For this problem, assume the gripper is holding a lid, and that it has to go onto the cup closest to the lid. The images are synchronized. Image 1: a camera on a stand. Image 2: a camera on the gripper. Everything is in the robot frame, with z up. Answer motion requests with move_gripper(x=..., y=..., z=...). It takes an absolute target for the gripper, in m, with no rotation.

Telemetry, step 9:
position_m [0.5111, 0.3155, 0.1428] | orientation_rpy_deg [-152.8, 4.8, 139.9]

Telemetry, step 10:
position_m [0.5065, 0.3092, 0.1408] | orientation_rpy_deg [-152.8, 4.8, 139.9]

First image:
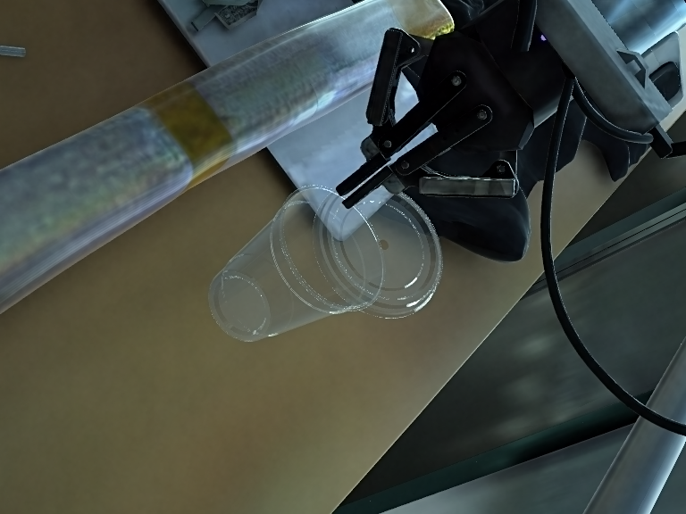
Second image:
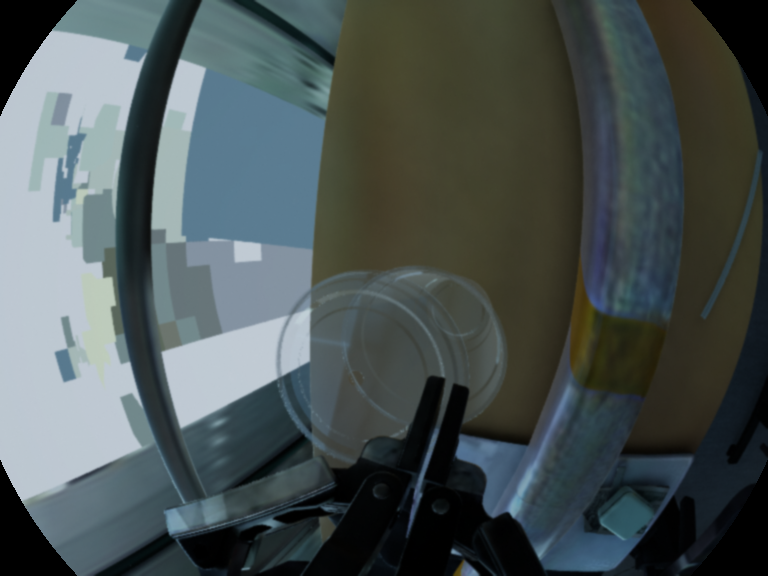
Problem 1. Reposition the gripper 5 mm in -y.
move_gripper(x=0.5065, y=0.3042, z=0.1408)
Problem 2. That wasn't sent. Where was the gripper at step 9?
[0.5111, 0.3155, 0.1428]
